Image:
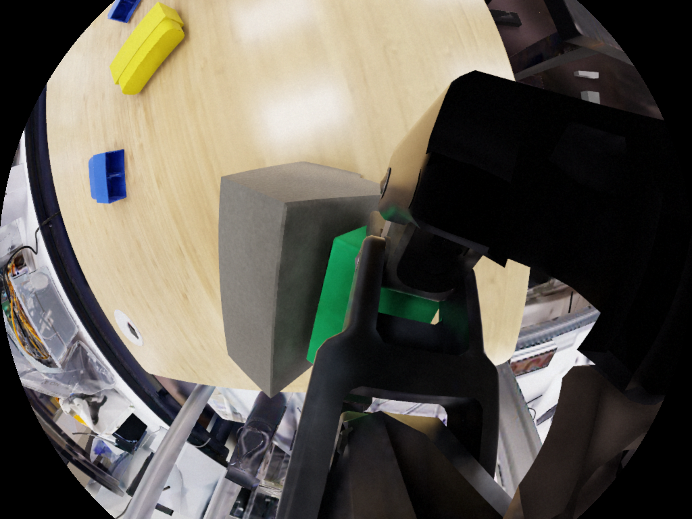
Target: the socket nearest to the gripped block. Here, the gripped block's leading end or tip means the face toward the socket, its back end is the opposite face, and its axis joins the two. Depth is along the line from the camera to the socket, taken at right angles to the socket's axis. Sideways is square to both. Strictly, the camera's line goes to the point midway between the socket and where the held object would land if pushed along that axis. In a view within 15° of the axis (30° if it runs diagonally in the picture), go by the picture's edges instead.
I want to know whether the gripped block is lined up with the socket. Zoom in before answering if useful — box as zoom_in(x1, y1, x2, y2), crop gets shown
zoom_in(190, 160, 450, 420)
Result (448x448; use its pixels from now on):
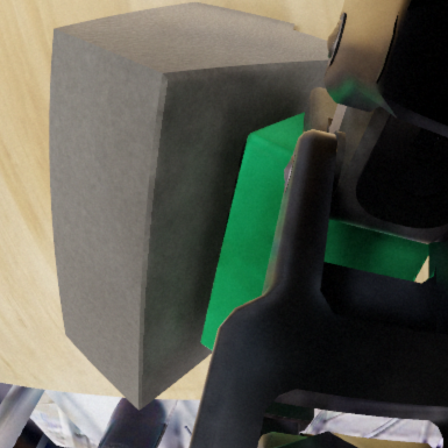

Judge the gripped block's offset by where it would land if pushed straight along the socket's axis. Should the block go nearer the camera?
No

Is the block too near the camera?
Yes

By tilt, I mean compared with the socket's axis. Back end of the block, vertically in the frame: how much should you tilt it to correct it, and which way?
2°, down

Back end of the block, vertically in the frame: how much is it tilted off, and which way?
2°, up

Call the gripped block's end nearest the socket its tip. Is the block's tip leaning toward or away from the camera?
It's leaning toward the camera.

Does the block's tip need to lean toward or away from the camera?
It needs to lean away from the camera.

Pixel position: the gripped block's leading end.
x=253, y=232

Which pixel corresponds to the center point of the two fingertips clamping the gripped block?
x=311, y=225

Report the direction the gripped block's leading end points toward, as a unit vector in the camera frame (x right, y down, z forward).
[-0.84, -0.41, 0.36]

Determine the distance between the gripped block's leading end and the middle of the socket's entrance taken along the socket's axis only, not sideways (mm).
4

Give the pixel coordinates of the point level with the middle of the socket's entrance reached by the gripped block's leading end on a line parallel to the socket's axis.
x=241, y=225
